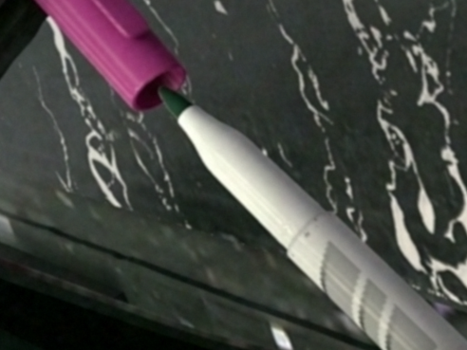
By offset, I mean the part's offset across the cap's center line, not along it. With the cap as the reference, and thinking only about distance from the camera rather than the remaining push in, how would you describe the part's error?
Closer to the camera than the target

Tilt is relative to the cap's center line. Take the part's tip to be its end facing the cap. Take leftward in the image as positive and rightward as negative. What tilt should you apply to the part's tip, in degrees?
-4°

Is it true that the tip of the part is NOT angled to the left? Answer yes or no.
no

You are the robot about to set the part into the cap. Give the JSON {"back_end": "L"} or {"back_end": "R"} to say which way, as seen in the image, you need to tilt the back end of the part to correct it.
{"back_end": "L"}
